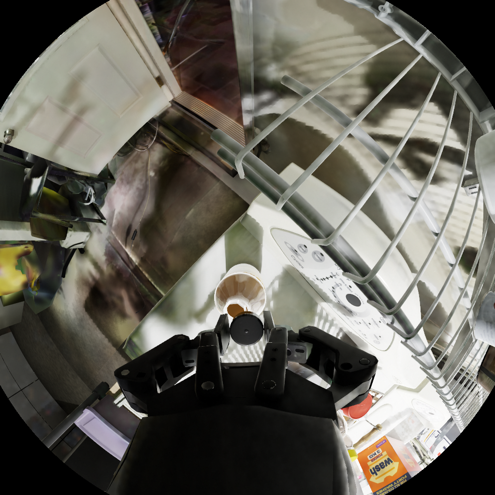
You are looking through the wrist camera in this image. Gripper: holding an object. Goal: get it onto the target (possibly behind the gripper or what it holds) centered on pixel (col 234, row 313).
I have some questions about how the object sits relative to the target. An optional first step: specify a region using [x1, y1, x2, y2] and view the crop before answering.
[190, 260, 290, 360]
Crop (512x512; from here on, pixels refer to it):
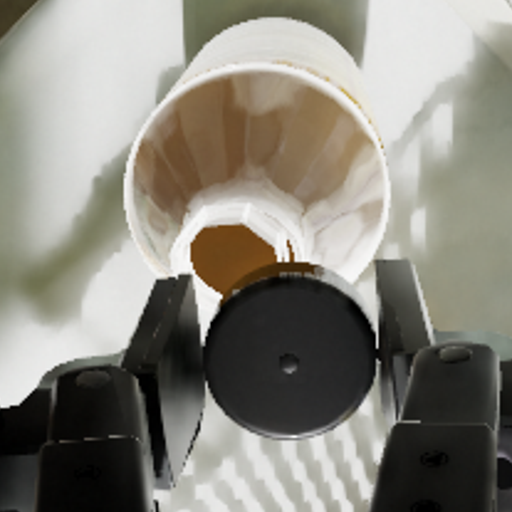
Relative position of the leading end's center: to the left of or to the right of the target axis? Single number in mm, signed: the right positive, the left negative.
14
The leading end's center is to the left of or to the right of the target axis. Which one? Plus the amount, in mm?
14 mm right
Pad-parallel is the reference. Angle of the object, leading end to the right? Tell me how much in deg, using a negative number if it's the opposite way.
1
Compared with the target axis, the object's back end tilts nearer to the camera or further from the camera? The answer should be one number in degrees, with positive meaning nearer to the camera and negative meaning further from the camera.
9
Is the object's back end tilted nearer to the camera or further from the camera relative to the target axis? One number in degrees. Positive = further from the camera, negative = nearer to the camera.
-9
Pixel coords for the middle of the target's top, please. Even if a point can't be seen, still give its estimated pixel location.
(228, 271)
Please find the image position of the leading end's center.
(291, 342)
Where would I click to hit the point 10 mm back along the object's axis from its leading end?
(288, 357)
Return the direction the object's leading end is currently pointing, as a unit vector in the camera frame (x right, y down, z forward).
[0.05, 0.14, 0.99]
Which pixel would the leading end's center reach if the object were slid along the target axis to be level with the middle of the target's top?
(296, 286)
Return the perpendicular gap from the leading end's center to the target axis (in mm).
14
